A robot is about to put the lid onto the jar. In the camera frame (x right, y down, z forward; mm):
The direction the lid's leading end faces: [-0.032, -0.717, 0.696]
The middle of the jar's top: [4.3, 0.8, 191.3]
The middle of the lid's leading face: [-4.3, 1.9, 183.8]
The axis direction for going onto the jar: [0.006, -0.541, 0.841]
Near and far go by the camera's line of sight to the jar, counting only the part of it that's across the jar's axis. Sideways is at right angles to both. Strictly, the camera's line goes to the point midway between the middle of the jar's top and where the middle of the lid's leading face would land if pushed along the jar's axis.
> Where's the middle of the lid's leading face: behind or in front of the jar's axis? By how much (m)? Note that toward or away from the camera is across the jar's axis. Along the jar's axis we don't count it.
In front, 0.0031 m
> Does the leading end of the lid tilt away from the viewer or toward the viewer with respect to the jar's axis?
Toward
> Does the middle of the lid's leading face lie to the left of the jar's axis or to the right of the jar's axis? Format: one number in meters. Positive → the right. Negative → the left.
-0.0086
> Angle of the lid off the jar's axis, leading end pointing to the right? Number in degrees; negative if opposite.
-2
